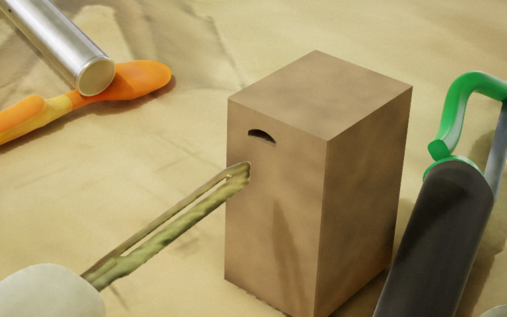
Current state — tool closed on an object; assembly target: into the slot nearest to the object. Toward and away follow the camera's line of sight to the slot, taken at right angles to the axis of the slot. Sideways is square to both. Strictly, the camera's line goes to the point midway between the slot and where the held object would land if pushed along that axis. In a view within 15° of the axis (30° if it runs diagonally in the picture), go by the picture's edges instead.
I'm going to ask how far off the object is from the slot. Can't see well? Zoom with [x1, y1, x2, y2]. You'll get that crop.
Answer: [140, 90, 300, 250]
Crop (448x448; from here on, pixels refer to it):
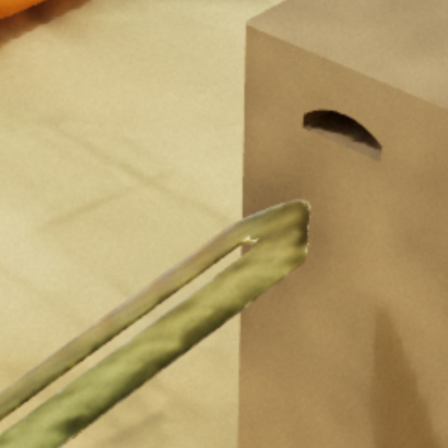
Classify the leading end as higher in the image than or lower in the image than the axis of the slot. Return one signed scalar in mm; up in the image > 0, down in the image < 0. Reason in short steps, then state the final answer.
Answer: Leading end at (306, 202), slot at (342, 129)
Gap along the axis ≈ 8.3 mm
Pushed straight in, it lands at (356, 171)
Its miss has a component of 43.2 px down in the image
Scale that way ≈ 9.47 px/mm
Offset = 43.2 / 9.47 = 4.6 mm
So: -4.6
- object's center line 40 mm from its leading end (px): (54, 402)
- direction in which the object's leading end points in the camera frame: [0.59, -0.47, 0.65]
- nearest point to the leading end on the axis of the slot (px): (291, 160)
